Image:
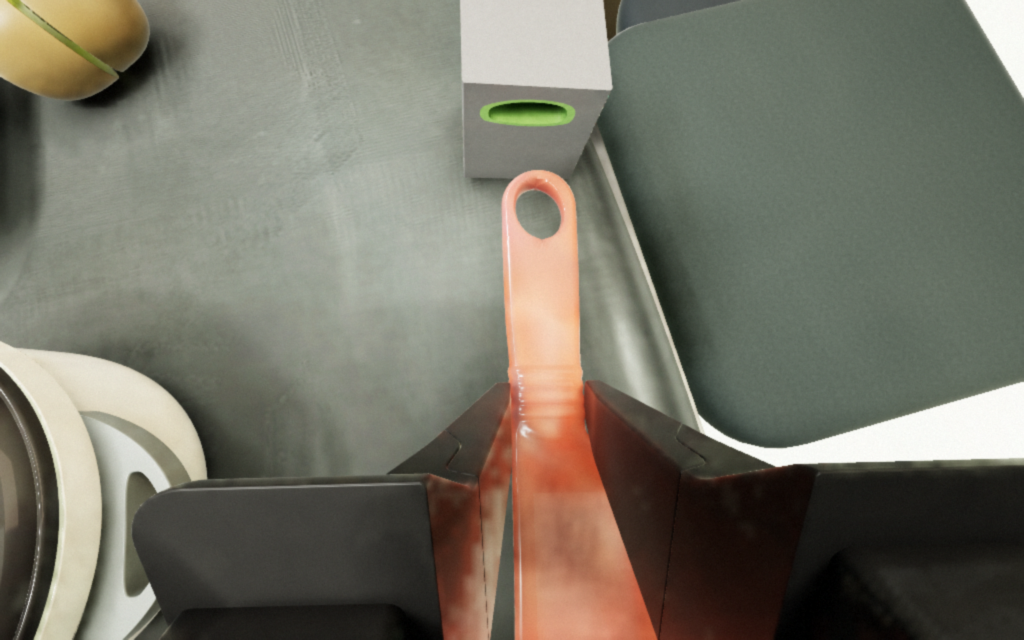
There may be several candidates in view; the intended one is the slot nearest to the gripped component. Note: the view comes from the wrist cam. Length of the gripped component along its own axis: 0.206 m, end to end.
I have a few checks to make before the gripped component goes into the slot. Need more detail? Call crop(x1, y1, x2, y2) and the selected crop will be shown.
crop(310, 60, 760, 510)
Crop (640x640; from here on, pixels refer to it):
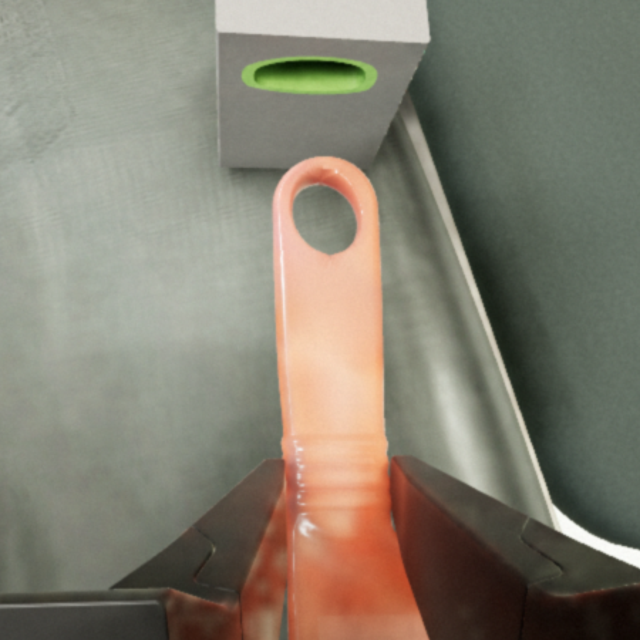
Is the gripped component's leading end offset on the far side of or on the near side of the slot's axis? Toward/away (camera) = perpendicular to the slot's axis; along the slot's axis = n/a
far side
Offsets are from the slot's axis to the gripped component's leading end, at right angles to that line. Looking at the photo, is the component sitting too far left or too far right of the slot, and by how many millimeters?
Too far right, 1.8 mm
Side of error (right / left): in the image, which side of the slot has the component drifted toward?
Right
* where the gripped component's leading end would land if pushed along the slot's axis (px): [318, 86]
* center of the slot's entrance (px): [310, 76]
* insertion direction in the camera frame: [-0.04, -0.98, 0.19]
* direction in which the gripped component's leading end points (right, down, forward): [-0.05, -0.97, 0.22]
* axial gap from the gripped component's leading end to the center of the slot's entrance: 20.0 mm
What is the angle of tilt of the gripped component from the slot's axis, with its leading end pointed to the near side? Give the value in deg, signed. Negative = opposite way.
-2
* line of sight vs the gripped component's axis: 56°
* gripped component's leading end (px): [323, 162]
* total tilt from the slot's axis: 2°
